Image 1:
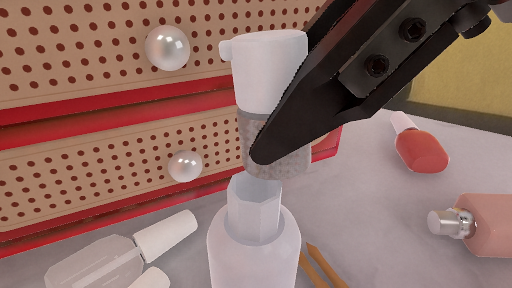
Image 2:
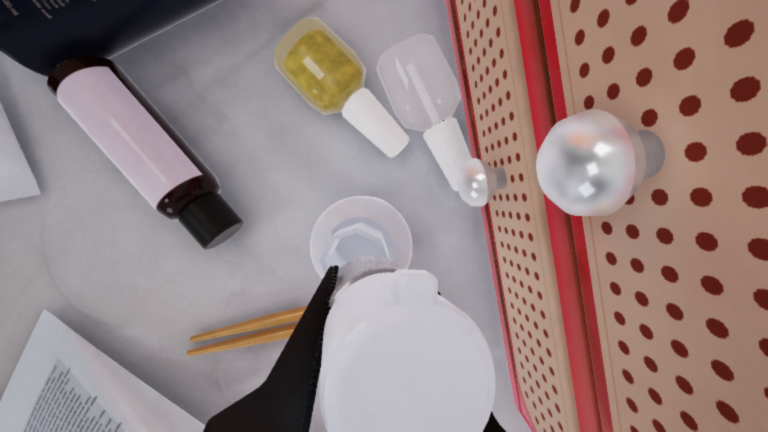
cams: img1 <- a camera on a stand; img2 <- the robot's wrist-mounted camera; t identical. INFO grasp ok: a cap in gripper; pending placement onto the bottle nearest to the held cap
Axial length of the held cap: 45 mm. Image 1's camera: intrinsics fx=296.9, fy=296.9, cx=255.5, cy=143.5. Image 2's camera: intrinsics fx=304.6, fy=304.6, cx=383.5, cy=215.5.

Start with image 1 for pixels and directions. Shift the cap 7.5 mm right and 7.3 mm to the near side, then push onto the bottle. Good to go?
No. That move goes the wrong way. Tilt the cap's tail end 7° right and 8° to the near side, pivoting on its leading end. Shift the cap 7.5 mm left and 7.3 mm to the near side. Then guide it straight on.

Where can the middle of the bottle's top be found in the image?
(255, 185)

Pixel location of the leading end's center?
(276, 162)

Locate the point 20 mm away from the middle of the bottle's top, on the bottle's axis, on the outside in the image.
(256, 139)

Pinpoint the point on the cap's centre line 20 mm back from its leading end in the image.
(273, 111)

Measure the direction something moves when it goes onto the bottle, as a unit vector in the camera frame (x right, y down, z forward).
[-0.02, 0.83, 0.56]

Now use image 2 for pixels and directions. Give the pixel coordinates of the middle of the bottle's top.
(354, 262)

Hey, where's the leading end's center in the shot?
(370, 301)

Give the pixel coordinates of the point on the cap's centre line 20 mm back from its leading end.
(382, 326)

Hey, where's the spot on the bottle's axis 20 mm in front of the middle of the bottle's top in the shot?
(346, 281)

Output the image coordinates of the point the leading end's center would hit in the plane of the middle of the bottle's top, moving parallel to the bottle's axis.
(371, 295)

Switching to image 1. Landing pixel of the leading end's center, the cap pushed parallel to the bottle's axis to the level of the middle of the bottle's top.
(276, 173)
